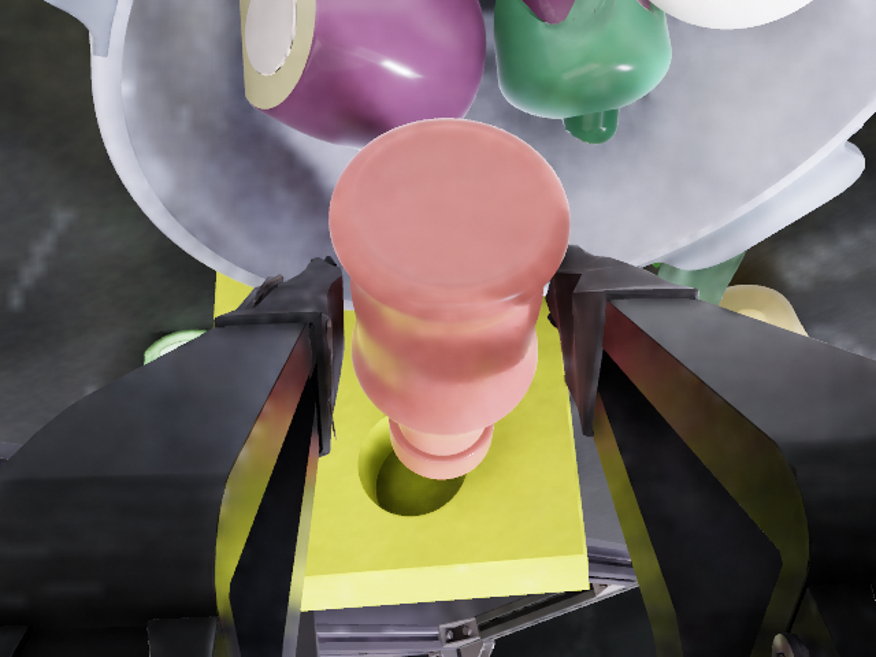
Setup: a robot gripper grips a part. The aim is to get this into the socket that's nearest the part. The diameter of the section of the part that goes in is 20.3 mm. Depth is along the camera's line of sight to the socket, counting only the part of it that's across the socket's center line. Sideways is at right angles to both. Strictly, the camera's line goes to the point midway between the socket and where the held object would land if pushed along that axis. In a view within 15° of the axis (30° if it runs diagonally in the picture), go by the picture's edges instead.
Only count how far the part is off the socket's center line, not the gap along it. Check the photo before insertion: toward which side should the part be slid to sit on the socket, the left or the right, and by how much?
The left, 7.6 mm

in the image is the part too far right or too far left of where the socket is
too far right

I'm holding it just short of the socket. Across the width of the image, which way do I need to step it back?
To the left.

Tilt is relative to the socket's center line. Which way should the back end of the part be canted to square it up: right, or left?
It should be canted left.

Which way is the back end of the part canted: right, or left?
It's canted right.

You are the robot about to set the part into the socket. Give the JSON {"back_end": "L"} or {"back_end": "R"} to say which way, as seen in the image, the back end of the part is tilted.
{"back_end": "R"}
